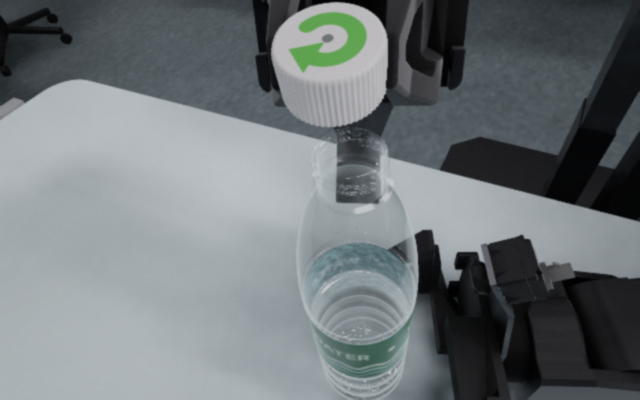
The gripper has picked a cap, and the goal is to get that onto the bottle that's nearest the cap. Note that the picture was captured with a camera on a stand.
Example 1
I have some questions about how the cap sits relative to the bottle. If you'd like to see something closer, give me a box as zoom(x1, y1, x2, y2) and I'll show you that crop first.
zoom(190, 0, 450, 260)
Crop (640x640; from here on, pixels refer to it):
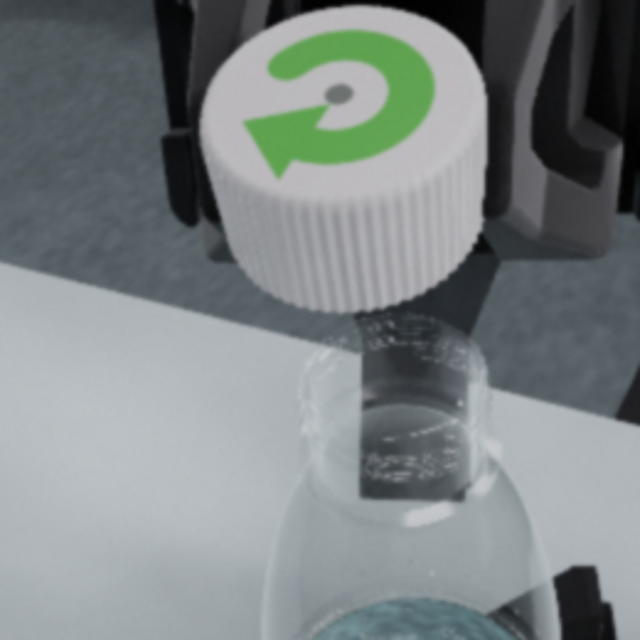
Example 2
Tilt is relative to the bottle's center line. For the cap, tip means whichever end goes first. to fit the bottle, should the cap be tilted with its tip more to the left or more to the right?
left
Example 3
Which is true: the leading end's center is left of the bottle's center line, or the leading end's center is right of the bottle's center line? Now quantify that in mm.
3 mm left
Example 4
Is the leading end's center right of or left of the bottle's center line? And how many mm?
3 mm left
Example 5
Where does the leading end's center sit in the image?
(354, 209)
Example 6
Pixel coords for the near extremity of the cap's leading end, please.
(362, 312)
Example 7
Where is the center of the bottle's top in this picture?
(392, 372)
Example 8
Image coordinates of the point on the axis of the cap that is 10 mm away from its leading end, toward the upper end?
(345, 145)
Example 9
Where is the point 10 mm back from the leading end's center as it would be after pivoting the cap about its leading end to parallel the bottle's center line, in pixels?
(347, 133)
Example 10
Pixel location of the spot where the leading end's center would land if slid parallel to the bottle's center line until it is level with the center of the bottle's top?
(370, 392)
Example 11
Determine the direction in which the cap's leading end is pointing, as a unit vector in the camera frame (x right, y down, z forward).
[0.13, 0.46, 0.88]
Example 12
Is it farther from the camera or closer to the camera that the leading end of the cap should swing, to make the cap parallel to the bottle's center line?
Closer
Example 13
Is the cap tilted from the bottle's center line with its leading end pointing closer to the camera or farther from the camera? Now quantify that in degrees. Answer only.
12 degrees farther
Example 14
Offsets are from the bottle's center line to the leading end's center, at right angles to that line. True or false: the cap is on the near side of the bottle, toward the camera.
True
